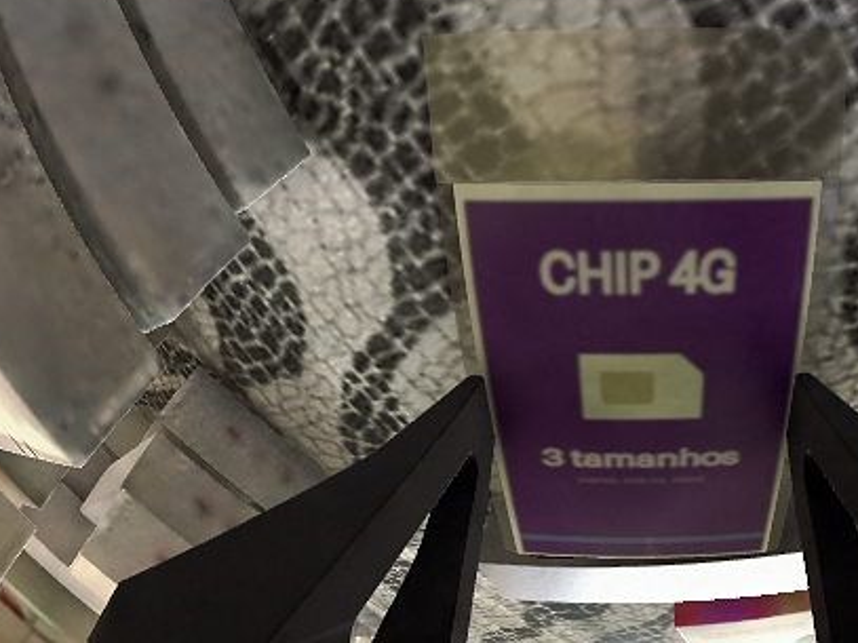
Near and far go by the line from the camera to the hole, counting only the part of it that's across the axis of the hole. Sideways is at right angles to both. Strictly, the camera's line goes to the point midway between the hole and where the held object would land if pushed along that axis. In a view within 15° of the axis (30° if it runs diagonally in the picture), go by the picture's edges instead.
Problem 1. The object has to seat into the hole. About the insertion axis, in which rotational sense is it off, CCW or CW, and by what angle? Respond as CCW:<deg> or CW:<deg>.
CCW:5

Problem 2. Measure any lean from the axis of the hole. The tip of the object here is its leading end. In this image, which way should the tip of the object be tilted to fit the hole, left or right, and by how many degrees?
Right, 14 degrees

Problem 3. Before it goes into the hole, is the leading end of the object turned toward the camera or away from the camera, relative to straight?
toward

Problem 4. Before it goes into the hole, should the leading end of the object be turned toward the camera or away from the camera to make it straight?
away

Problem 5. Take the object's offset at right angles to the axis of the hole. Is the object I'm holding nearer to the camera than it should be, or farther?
It's nearer than it should be.

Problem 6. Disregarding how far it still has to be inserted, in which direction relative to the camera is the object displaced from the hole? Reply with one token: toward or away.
toward

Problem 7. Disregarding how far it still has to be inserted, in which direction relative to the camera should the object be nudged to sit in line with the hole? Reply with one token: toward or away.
away
